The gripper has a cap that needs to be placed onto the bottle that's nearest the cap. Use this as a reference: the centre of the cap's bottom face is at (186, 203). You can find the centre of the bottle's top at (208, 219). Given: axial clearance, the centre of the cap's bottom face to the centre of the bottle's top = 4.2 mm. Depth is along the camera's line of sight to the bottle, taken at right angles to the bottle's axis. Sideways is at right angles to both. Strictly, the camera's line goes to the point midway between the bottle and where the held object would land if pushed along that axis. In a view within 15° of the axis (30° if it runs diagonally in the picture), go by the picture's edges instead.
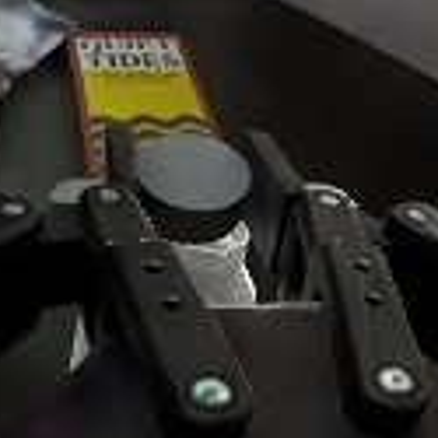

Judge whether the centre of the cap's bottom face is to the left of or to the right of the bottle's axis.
left
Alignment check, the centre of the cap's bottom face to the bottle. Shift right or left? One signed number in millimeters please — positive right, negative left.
6.9
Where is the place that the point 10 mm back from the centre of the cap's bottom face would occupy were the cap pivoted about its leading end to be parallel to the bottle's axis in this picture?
(195, 177)
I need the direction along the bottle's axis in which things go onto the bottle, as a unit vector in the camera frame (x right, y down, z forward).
[-0.09, 0.71, 0.69]
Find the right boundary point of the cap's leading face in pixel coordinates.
(240, 218)
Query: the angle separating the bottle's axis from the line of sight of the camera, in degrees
44
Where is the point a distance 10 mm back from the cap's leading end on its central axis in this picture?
(192, 175)
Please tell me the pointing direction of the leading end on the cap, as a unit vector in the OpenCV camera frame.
[-0.03, 0.77, 0.64]
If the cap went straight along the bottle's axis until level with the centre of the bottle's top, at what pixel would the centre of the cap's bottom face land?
(183, 214)
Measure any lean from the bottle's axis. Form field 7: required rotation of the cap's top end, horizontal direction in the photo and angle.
Right, 5°
